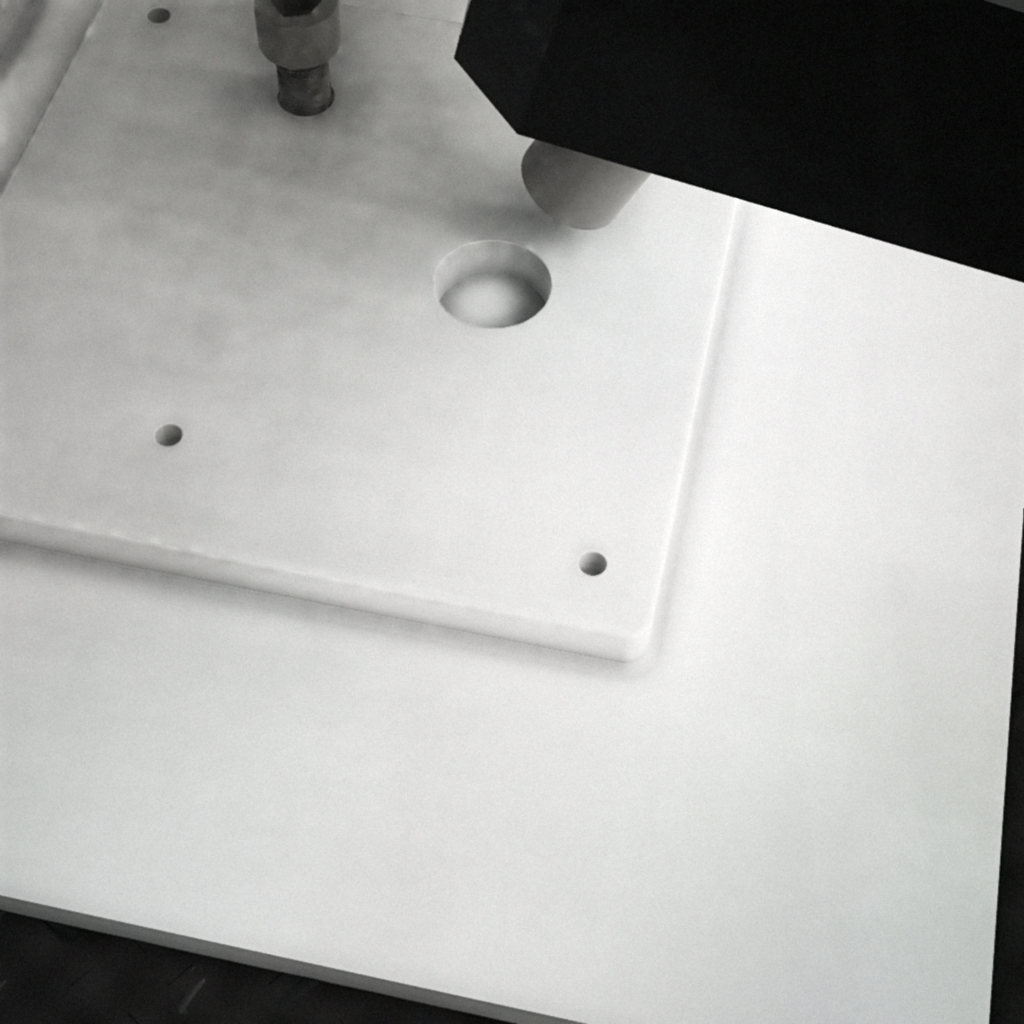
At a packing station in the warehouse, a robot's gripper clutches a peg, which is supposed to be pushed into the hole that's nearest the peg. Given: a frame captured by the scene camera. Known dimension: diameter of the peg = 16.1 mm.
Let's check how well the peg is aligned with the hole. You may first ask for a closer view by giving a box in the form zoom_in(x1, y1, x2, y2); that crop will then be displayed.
zoom_in(390, 10, 780, 400)
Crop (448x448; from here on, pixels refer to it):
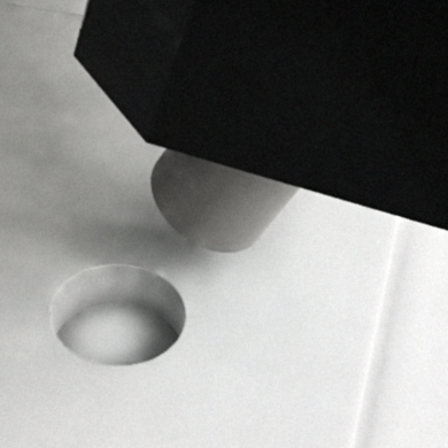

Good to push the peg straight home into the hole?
No. Swing the peg's rear end 24.8 degrees left and 4.0 degrees to the far side, pivoting on its leading end. Shift the peg 11 mm left and 9 mm to the near side. Then slide it straight in.
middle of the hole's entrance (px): [117, 313]
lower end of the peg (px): [206, 202]
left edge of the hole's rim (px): [50, 311]
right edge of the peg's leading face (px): [262, 221]
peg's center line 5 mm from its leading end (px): [224, 178]
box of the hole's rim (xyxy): [50, 264, 185, 364]
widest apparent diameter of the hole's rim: 135 px
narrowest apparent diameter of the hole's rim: 100 px
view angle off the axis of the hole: 42.1 degrees
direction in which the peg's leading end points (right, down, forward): [-0.43, 0.45, 0.78]
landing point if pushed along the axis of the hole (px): [202, 262]
